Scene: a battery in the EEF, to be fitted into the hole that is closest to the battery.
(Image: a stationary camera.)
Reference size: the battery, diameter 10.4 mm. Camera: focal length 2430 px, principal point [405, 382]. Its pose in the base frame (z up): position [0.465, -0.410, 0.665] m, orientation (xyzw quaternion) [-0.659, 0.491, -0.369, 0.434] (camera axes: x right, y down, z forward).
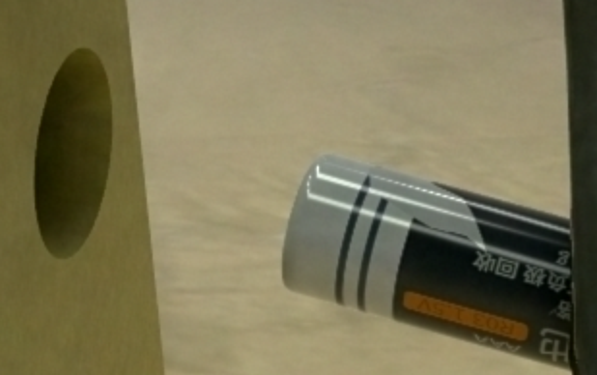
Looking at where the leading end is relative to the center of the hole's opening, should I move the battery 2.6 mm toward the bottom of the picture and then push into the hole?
No. That move goes the wrong way. Tilt the battery's rear end 7.9° toward the top of the picture and 2.2° to the near side, pivoting on its leading end. Move the battery 2.6 mm toward the top of the picture. Then push it straight in.
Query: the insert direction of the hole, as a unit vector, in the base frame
[0.00, 1.00, 0.00]
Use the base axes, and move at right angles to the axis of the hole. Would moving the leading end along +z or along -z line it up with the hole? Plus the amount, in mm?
2.9 mm +z
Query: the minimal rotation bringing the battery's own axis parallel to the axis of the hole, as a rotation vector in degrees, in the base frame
[-8, 0, 0]
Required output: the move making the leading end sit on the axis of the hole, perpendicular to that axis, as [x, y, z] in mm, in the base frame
[-0.4, 0.0, 2.9]
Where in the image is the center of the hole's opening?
[74, 154]
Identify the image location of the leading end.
[301, 220]
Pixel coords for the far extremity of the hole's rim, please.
[110, 159]
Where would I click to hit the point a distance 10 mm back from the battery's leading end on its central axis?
[432, 256]
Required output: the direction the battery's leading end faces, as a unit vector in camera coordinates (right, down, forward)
[-0.95, -0.27, 0.16]
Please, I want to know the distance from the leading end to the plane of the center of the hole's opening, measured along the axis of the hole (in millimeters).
17.4
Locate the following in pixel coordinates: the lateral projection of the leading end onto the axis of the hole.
[301, 183]
